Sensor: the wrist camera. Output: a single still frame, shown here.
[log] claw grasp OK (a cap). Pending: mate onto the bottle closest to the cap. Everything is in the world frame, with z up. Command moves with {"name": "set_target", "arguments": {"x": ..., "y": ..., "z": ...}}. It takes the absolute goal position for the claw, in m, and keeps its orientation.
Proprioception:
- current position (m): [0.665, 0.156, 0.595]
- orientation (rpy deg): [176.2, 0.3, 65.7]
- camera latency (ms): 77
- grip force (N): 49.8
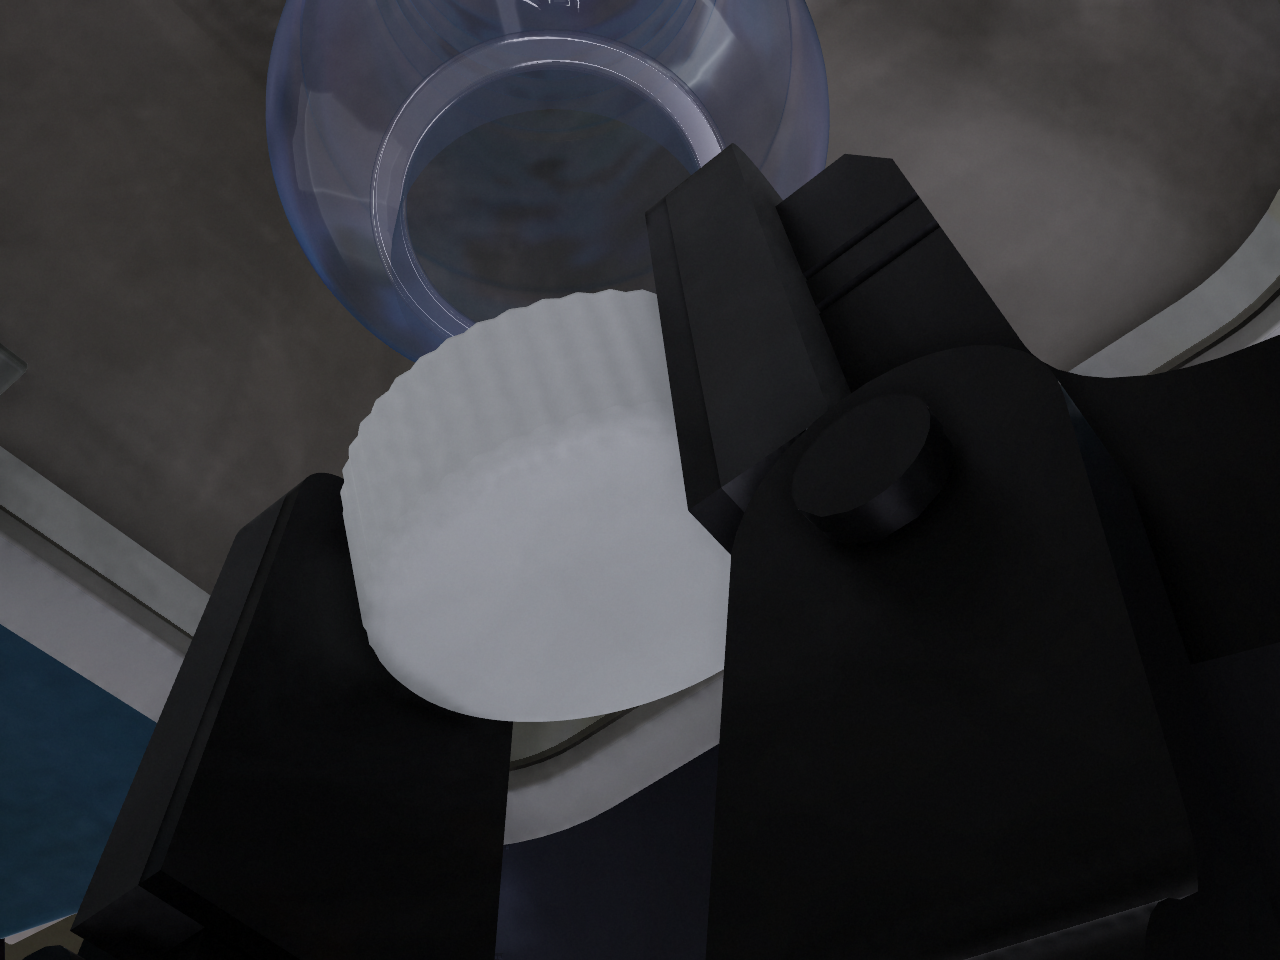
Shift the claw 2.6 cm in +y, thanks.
{"name": "set_target", "arguments": {"x": 0.665, "y": 0.182, "z": 0.595}}
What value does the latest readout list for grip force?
49.8 N
